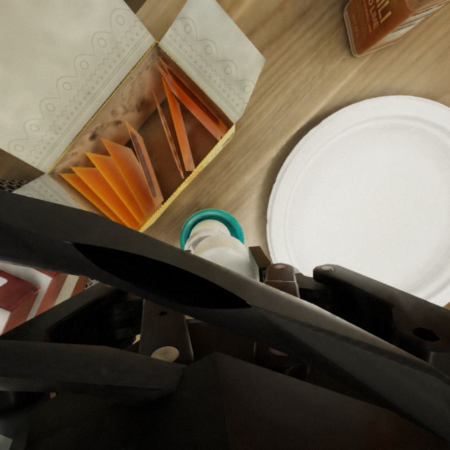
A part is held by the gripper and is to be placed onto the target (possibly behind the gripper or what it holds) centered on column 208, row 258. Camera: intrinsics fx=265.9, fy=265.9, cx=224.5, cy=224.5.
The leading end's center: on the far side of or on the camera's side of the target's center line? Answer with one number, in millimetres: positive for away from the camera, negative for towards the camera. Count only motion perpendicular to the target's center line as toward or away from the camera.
-2.6
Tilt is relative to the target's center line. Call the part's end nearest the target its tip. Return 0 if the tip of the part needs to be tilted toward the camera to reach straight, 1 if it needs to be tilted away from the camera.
1
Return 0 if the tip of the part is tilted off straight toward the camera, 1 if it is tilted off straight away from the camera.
0
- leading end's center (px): (220, 260)
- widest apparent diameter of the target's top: 48 px
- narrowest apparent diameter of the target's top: 46 px
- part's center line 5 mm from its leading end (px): (220, 264)
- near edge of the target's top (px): (209, 235)
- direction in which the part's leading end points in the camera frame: [-0.04, -0.32, 0.95]
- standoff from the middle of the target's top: 9.4 mm
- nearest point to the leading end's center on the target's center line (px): (208, 264)
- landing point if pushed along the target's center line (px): (220, 255)
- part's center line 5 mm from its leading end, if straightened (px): (220, 263)
